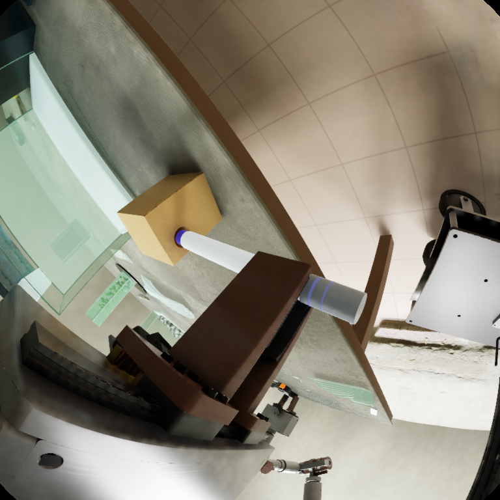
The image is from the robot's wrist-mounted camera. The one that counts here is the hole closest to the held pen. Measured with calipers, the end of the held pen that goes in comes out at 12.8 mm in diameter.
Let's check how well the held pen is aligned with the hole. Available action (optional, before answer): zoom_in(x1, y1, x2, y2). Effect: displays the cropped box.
zoom_in(150, 180, 250, 280)
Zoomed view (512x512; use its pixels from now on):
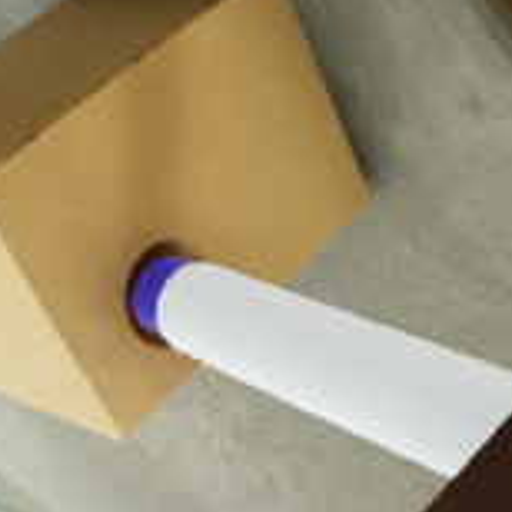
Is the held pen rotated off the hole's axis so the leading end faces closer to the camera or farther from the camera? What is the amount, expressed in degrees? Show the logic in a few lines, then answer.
If it were straight, the held pen would be seen about 38° from end-on
It's seen about 34° from end-on
Its back end leans 38 - 34 = 4° closer to the camera, so its leading end points farther from the camera
Answer: 4° farther
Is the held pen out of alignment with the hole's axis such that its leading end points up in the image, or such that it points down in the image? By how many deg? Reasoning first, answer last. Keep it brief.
Leading end at (164, 294)
50 mm back along its center line: (394, 389)
If it were straight, that would be at (424, 352)
The difference has a component of 42.1 px down in the image
At about 8.72 px/mm, that's 42.1 / 8.72 = 4.8 mm
Its back end leans asin(4.8 / 50) = 6° that way, so its leading end points up in the image
Answer: 6° up
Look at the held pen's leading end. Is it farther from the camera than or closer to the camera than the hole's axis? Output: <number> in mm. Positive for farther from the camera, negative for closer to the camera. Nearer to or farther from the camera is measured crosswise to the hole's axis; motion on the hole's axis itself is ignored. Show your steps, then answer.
Leading end at (164, 294), hole at (169, 294)
Gap along the axis ≈ 3.5 mm
Pushed straight in, it lands at (150, 291)
Its miss has a component of 18.9 px closer to the camera
Scale that way ≈ 5.34 px/mm
Offset = 18.9 / 5.34 = 3.5 mm
Answer: -3.5
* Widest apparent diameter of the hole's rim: 110 px
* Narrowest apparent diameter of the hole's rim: 86 px
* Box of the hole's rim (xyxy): [124, 239, 212, 348]
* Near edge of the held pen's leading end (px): (133, 286)
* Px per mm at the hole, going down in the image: 6.8
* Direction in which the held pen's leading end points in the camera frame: [-0.73, -0.25, 0.63]
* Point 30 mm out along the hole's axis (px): (306, 324)
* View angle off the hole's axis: 38°
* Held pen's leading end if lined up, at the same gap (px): (183, 297)
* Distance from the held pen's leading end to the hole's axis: 3.6 mm
